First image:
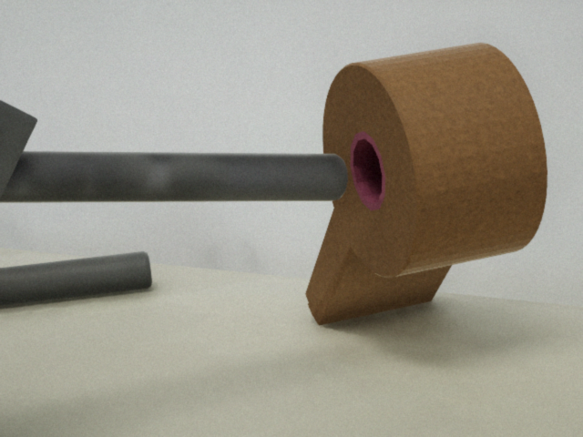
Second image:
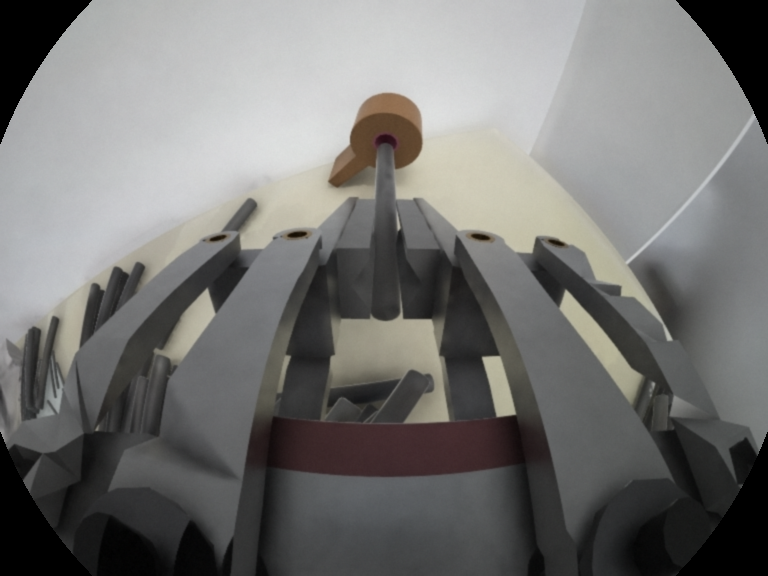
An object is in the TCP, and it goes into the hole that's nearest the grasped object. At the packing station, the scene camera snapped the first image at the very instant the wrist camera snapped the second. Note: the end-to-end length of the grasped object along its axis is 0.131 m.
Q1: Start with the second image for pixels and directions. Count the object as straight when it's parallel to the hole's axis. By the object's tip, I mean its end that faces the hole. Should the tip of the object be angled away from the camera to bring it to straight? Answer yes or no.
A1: no

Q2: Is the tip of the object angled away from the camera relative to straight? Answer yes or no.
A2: yes

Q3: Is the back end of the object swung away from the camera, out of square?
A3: No

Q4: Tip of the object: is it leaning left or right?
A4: Left.

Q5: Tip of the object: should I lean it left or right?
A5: Right.
